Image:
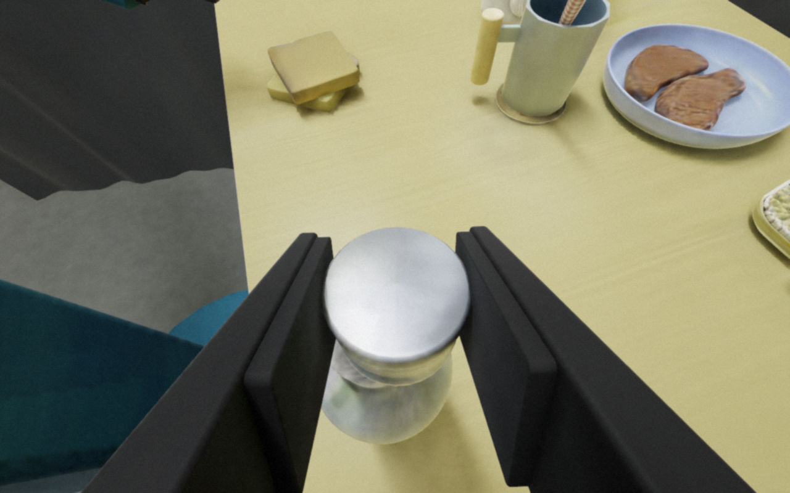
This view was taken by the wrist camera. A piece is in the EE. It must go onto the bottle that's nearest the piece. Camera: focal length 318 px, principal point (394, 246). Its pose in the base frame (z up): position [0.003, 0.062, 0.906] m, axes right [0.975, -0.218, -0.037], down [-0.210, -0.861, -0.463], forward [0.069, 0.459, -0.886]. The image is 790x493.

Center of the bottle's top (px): (366, 333)
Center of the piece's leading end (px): (397, 324)
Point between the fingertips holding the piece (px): (395, 276)
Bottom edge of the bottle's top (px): (364, 383)
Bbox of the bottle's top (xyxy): [321, 290, 412, 383]
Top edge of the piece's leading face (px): (397, 273)
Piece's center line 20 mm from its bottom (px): (396, 289)

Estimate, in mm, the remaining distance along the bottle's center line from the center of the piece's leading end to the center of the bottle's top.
Hard to tell when looking along the axis: about 7 to 18 mm. A look from the side would help.
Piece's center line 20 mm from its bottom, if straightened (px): (393, 298)
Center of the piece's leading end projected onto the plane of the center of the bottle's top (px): (398, 337)

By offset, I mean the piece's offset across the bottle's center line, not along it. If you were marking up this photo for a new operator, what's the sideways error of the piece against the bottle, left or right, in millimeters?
Right, 9.4 mm

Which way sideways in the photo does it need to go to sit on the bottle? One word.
left

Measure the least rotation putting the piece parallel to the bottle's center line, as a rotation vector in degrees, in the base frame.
[5, -2, 0]

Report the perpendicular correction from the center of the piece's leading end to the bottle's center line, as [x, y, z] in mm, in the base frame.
[-8.9, 3.3, 0.0]

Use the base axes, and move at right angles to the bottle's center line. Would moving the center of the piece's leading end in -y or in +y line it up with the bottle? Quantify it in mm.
+y, 3.3 mm

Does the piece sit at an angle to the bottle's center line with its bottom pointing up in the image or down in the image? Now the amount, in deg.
Down, 6°

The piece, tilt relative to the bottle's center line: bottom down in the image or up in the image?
Down

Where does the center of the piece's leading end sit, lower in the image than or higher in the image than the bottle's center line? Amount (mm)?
Lower, 1.3 mm

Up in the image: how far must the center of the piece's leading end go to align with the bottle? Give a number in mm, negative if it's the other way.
1.3

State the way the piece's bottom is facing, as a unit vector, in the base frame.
[-0.04, -0.09, -0.99]
